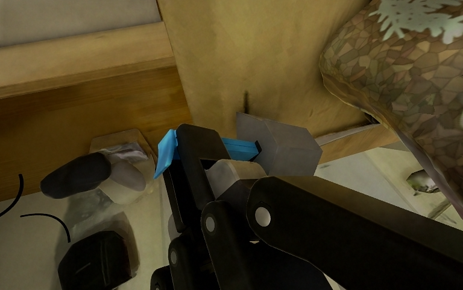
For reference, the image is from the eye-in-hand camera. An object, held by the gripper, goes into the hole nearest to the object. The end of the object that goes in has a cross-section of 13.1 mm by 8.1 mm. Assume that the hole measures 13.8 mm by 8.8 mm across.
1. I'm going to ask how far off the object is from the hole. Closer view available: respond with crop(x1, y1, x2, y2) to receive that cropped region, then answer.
crop(210, 120, 310, 220)
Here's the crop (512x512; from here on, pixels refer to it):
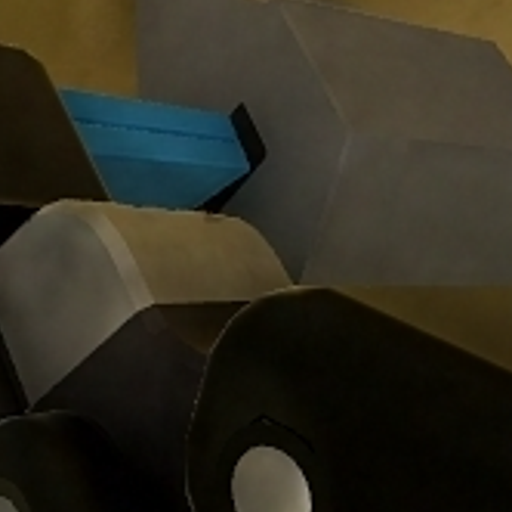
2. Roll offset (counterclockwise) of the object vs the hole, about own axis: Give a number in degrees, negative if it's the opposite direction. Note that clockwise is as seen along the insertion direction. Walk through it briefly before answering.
Across its leading end, its midline runs from (193, 139) to (215, 196)
Matched to the hole, that would run from (190, 142) to (219, 194)
So it's rolled about 8° clockwise
=> -8
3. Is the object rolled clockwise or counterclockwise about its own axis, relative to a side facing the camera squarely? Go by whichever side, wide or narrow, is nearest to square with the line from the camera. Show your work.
Across its leading end, its midline runs from (193, 139) to (215, 196)
Square to the camera, that would run from (207, 135) to (201, 200)
So it's rolled about 34° counterclockwise
=> counterclockwise
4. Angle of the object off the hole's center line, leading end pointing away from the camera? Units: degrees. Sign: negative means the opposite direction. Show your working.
If it were straight, the object would be seen about 53° from end-on
It's seen about 40° from end-on
Its rear end leans 53 - 40 = 13° toward the camera, so its leading end points away from the camera
=> 13
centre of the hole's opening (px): (226, 161)
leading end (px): (204, 167)
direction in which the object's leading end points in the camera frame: [0.71, 0.09, 0.70]
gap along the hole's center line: 3.2 mm
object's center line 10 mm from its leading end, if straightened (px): (137, 162)
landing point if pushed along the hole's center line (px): (224, 169)
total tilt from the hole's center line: 13°
